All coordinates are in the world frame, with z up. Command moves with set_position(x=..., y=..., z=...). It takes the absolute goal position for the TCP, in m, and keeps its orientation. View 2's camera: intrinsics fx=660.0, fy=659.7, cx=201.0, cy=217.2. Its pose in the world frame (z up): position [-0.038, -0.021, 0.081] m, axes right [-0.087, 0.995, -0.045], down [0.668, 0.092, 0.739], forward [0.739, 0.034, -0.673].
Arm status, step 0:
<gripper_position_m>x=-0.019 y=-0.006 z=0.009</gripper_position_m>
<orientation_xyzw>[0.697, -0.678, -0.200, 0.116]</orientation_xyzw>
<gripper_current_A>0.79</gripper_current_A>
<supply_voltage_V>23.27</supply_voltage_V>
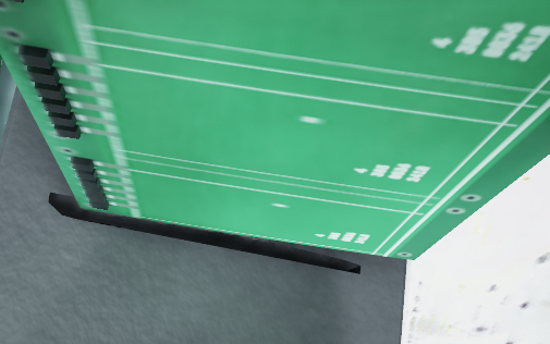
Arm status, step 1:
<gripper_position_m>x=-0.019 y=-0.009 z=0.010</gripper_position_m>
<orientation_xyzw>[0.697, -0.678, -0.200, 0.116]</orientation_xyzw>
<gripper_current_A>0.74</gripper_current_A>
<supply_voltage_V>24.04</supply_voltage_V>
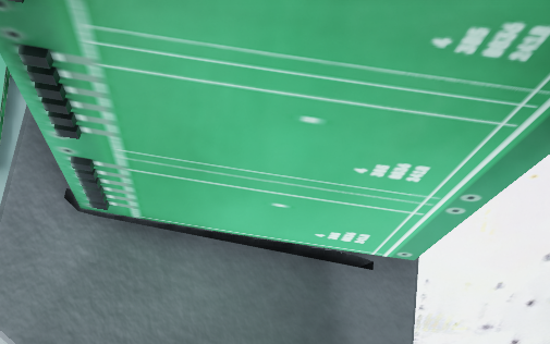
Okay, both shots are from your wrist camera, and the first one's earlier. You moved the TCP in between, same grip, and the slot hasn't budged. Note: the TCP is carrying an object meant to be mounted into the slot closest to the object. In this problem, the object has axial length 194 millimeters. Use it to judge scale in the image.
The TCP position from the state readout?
x=-0.019 y=-0.009 z=0.010
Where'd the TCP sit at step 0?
x=-0.019 y=-0.006 z=0.009
